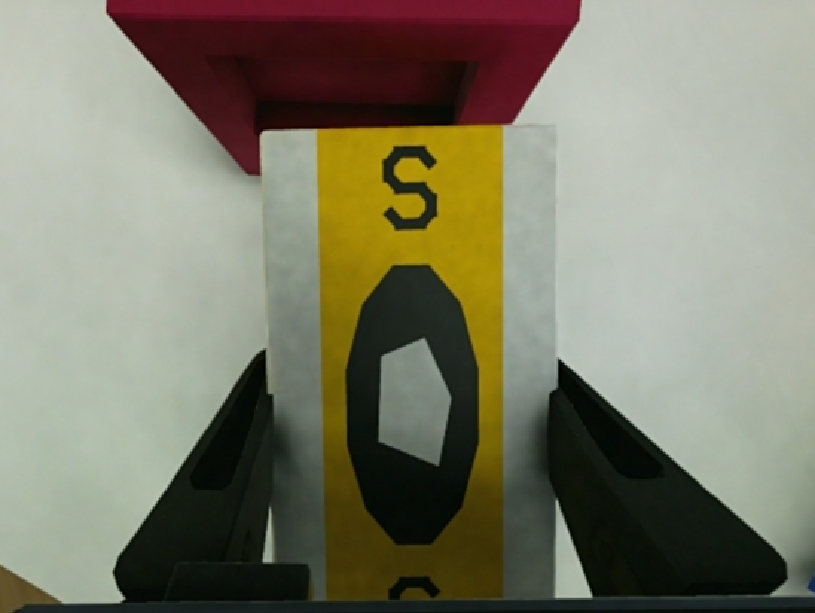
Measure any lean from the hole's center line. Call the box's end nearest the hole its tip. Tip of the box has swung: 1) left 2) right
1

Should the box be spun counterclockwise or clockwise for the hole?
Counterclockwise

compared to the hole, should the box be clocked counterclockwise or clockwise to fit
counterclockwise

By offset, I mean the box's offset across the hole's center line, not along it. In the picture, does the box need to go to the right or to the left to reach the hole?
It needs to go to the left.

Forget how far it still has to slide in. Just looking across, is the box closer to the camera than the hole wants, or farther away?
closer

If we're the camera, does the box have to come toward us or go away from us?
away from us

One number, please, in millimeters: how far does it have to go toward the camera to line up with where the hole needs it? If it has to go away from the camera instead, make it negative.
-15.4 mm
